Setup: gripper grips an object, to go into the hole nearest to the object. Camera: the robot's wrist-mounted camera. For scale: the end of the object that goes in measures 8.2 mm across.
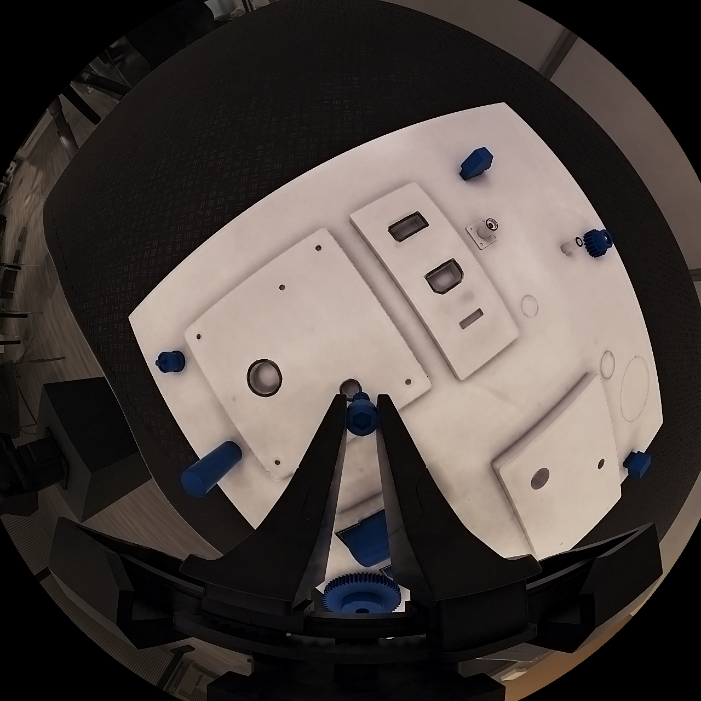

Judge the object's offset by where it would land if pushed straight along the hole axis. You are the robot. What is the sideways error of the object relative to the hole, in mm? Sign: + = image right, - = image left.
+5.4 mm
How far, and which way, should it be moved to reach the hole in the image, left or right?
5.4 mm left
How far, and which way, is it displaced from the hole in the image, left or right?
5.4 mm right
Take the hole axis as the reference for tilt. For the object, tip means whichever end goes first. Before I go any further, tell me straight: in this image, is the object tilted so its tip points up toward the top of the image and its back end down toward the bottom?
Yes
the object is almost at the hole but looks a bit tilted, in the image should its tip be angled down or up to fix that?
its tip should be angled down.
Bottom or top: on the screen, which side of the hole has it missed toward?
bottom
